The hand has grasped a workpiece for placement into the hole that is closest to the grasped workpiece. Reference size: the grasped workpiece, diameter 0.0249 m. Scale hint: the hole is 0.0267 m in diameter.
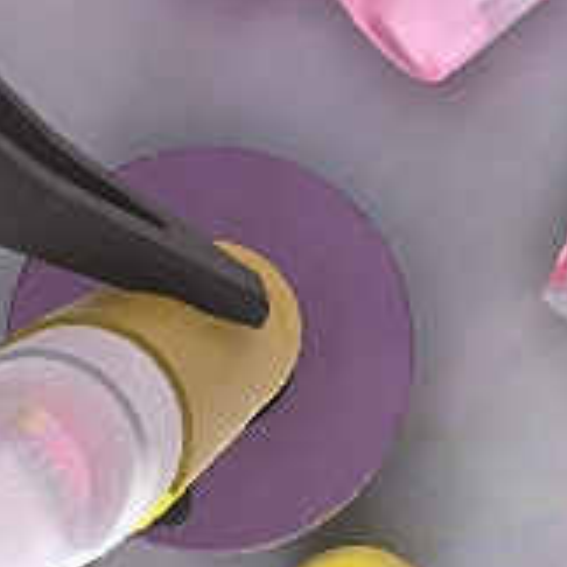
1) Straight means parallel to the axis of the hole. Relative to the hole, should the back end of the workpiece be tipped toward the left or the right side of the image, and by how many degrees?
Toward the right side, 9 degrees
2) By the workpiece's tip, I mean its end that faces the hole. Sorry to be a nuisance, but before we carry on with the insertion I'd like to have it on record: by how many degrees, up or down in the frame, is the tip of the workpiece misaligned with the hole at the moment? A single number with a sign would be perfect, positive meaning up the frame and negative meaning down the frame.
+16°
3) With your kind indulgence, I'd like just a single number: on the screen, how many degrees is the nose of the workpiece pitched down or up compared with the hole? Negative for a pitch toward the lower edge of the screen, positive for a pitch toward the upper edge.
+16°
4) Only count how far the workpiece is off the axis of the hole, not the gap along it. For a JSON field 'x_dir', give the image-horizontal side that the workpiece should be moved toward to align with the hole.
left
